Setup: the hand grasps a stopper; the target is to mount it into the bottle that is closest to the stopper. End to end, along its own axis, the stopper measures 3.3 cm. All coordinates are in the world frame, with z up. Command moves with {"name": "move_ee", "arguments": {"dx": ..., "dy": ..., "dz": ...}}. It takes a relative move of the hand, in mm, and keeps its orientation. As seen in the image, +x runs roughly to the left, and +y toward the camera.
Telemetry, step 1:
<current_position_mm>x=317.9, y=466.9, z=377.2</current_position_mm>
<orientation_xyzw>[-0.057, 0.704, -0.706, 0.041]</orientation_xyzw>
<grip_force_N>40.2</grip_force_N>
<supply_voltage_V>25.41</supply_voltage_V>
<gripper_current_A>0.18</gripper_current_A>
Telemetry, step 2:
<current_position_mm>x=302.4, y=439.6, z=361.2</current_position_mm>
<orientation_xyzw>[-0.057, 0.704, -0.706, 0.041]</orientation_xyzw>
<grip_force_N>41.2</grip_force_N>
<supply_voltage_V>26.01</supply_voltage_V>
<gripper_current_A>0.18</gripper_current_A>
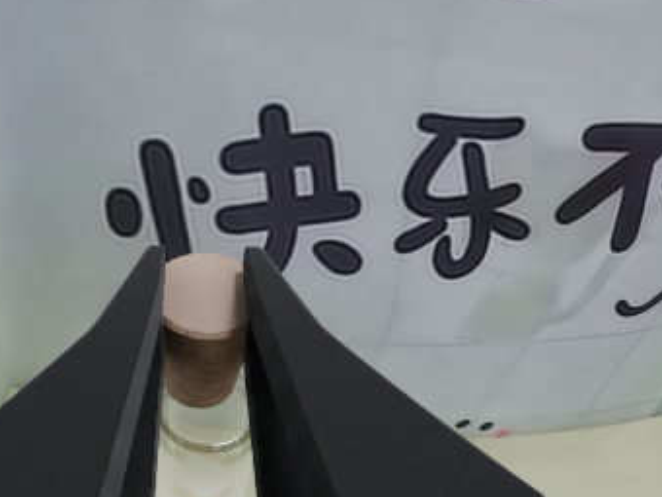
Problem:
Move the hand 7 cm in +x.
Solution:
{"name": "move_ee", "arguments": {"dx": 70.0, "dy": 0.0, "dz": 0.0}}
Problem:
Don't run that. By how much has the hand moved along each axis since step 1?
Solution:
x=-15.5, y=-27.3, z=-16.0
